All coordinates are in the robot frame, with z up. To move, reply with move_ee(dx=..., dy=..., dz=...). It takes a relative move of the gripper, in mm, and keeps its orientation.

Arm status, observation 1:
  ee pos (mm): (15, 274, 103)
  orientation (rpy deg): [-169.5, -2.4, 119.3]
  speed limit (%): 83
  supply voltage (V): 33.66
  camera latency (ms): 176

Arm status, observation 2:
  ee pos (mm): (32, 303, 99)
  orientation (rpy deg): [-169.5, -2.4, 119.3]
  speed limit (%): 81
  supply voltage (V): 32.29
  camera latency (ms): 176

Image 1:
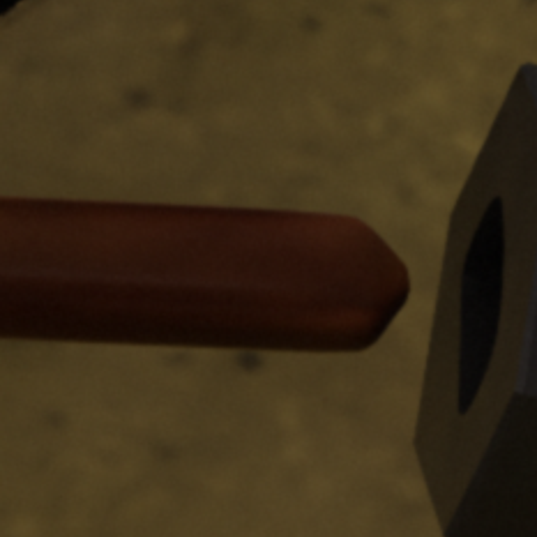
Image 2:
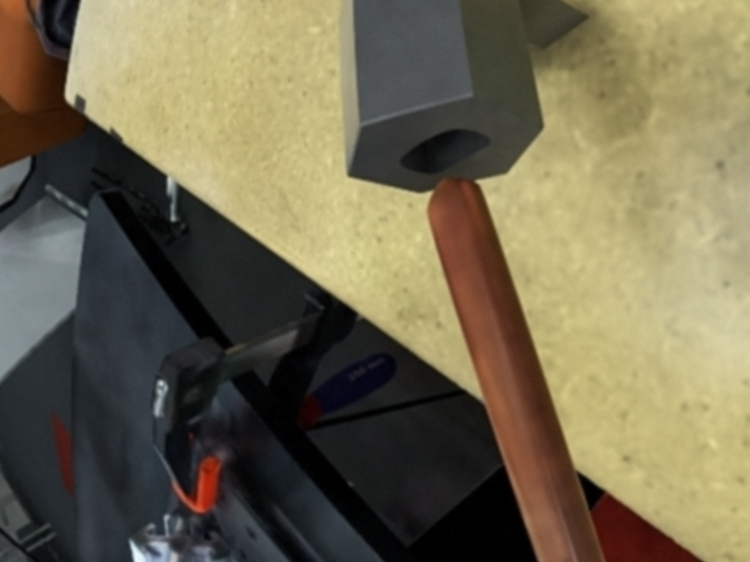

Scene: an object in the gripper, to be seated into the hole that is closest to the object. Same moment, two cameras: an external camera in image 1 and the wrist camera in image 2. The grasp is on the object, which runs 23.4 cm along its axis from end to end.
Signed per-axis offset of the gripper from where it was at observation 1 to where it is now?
(17, 29, -4)
